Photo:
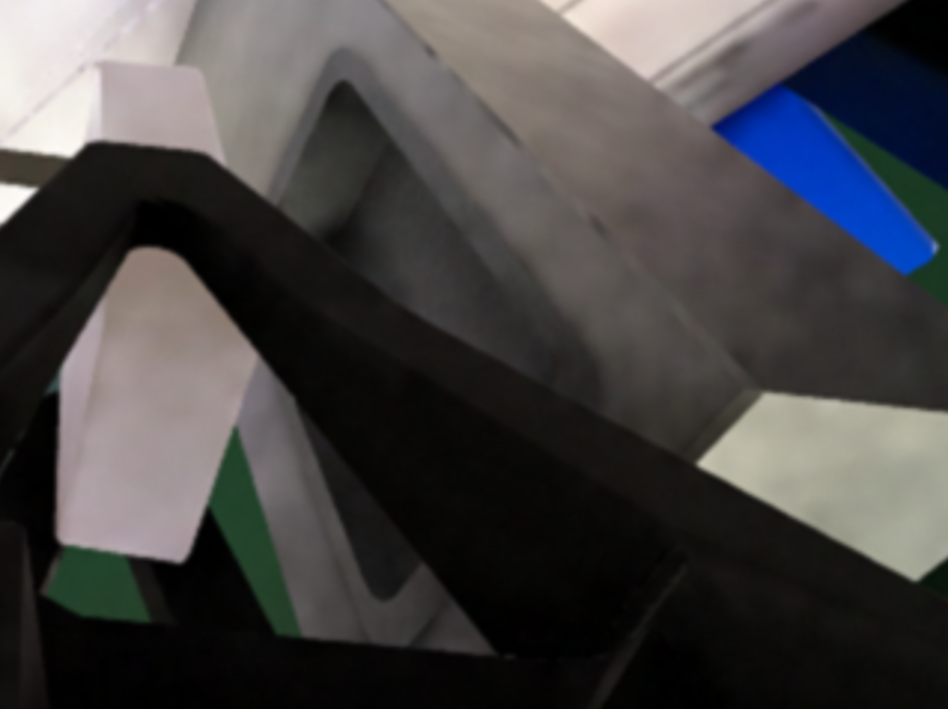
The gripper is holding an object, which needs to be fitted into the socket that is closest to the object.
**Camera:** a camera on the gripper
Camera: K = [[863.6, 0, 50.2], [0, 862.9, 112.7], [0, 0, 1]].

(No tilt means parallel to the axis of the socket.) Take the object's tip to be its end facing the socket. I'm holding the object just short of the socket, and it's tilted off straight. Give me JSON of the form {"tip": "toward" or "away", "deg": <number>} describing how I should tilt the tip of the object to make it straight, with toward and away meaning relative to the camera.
{"tip": "away", "deg": 9}

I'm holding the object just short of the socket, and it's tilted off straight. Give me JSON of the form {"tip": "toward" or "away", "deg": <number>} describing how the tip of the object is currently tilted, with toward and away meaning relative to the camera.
{"tip": "toward", "deg": 9}
